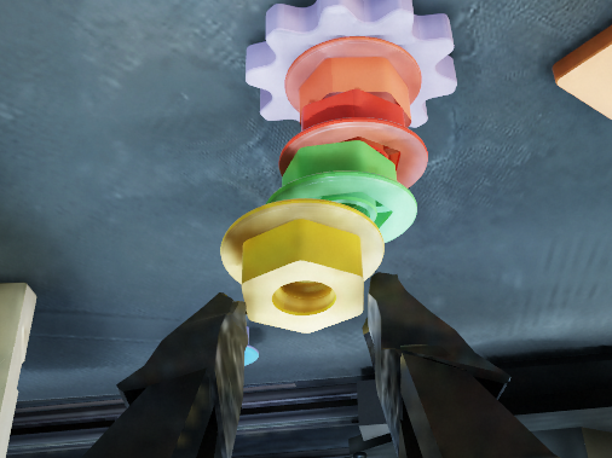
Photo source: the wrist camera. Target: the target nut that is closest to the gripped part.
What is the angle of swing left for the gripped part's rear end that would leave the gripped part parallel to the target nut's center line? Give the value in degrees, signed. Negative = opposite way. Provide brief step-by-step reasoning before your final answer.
Leading end at [303, 248]
10 mm back along its center line: [304, 288]
If it were straight, that would be at [304, 291]
The difference has a component of 0.2 px right
At about 4.91 px/mm, that's 0.2 / 4.91 = 0.0 mm
Its rear end leans asin(0.0 / 10) = 0° that way
Final answer: 0
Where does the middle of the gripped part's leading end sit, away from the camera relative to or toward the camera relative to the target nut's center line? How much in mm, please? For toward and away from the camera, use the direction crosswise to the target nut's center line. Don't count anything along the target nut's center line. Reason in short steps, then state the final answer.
Leading end at [303, 248], target nut at [340, 219]
Gap along the axis ≈ 8.8 mm
Pushed straight on, it lands at [302, 212]
Its miss has a component of 8.6 px toward the camera
Scale that way ≈ 2.23 px/mm
Offset = 8.6 / 2.23 = 3.9 mm
Final answer: toward, 3.9 mm
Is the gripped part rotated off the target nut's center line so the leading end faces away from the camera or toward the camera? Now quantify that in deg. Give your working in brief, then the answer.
If it were straight, the gripped part would be seen about 63° from end-on
It's seen about 54° from end-on
Its rear end leans 63 - 54 = 9° toward the camera, so its leading end points away from the camera
Final answer: away, 9°
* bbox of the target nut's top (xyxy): [263, 177, 417, 253]
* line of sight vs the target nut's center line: 61°
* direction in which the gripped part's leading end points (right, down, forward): [-0.07, -0.74, 0.67]
